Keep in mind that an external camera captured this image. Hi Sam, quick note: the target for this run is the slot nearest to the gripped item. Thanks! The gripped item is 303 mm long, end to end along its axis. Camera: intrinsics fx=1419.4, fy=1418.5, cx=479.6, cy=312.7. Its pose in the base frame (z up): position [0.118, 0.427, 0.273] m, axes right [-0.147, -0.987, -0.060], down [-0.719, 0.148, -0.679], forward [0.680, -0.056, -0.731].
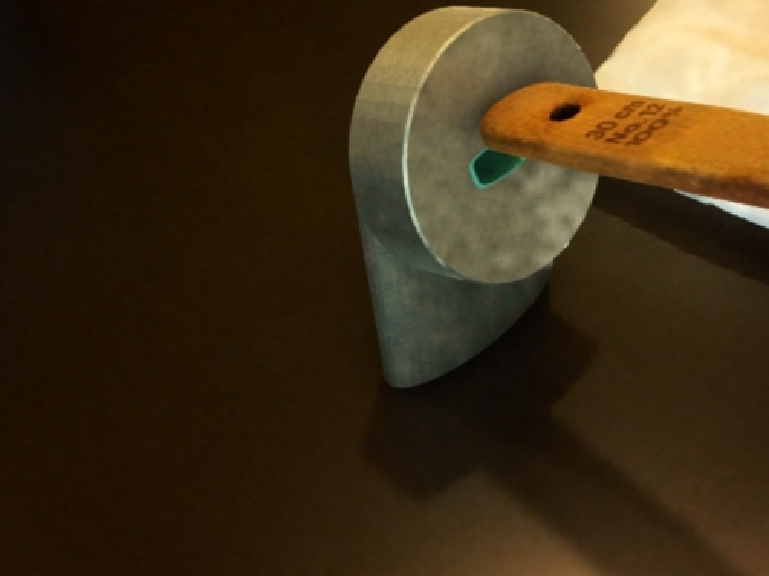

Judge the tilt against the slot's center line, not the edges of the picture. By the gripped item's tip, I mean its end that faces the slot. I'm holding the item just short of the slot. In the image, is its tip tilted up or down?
Up
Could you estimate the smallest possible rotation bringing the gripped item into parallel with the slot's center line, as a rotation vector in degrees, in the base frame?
[0, 1, 1]
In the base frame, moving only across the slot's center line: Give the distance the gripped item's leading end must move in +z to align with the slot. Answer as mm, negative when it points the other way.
-8.9
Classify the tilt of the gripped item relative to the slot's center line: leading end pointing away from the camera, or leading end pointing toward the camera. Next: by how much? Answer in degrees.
away, 0.4°
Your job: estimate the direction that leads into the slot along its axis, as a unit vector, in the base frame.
[0.72, 0.60, -0.36]
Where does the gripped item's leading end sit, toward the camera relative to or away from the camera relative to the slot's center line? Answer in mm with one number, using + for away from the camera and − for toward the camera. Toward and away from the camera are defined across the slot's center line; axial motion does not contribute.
-5.7
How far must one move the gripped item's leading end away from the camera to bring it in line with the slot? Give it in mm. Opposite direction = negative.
+5.7
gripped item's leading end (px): (504, 113)
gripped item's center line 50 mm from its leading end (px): (679, 143)
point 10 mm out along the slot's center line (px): (543, 155)
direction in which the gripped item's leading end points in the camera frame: [-0.66, -0.21, 0.72]
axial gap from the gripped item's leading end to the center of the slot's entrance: 2.1 mm
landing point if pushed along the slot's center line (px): (497, 113)
